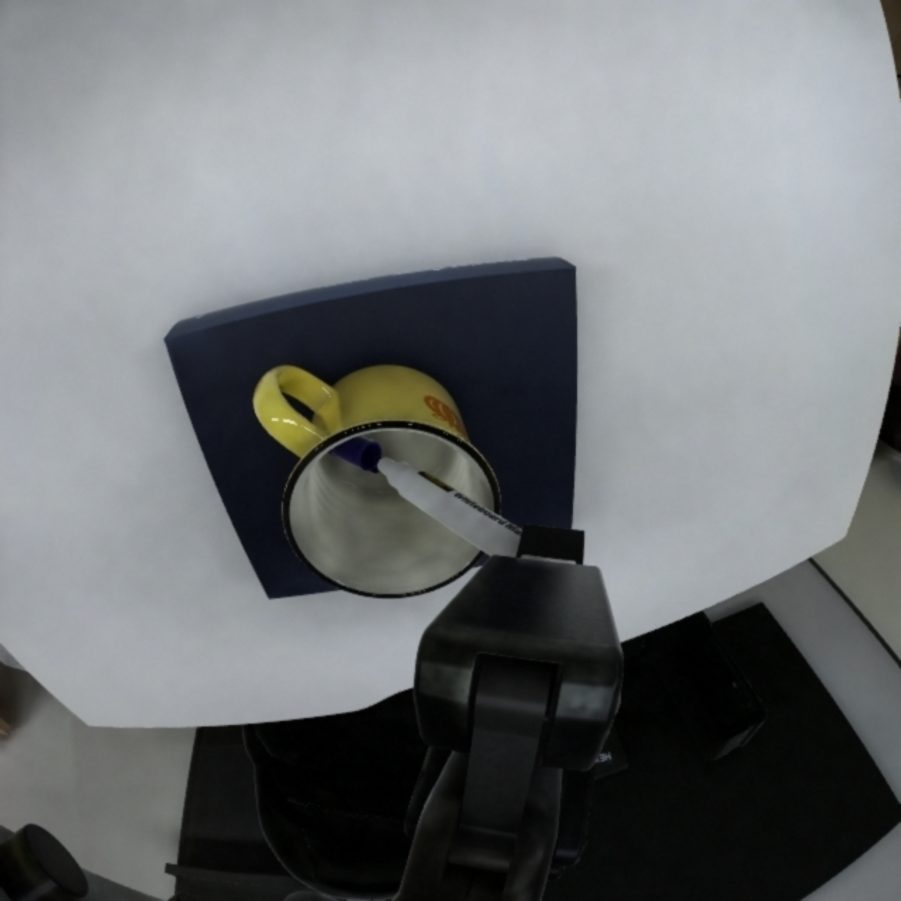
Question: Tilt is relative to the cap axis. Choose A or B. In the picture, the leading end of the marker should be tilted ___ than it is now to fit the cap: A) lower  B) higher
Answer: A

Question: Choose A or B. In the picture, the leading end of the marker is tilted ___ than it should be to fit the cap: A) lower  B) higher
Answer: B

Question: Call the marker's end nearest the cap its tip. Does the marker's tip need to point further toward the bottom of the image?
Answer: Yes

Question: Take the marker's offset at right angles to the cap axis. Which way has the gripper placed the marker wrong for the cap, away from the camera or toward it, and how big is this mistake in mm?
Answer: Toward the camera, 5 mm.

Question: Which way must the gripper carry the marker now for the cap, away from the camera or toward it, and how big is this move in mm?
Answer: Away from the camera, 5 mm.

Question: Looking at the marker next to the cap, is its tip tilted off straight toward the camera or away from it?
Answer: Its tip is tilted off away from the camera.
